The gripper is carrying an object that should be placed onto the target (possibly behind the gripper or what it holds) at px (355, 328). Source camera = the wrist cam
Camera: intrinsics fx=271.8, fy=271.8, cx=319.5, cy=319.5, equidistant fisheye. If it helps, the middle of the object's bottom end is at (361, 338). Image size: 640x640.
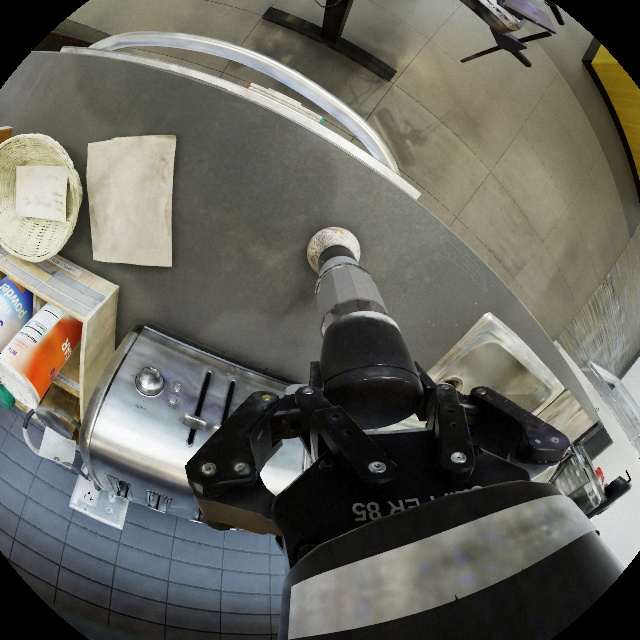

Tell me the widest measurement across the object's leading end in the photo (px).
77 px

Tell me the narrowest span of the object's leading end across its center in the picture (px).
52 px

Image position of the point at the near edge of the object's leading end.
(353, 311)

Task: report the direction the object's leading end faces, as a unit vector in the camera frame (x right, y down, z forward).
[0.01, -0.69, 0.72]

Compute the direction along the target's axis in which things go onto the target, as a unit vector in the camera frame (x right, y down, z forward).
[-0.06, -0.58, 0.81]

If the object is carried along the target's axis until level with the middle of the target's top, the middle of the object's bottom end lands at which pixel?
(358, 327)

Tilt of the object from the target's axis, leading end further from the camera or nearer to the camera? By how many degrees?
Nearer, 6°

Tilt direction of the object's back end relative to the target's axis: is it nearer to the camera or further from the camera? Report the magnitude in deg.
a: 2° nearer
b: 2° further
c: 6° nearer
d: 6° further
d

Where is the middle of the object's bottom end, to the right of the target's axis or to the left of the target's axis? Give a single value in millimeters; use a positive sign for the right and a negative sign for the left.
2.0

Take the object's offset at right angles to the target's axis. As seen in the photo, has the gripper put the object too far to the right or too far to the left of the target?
It has put it too far to the right.

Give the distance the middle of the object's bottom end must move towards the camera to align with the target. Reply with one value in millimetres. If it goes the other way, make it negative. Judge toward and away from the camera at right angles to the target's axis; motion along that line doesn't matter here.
-0.1

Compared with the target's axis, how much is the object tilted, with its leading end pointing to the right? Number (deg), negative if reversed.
6

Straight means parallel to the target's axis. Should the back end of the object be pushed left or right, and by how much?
Right, 6°
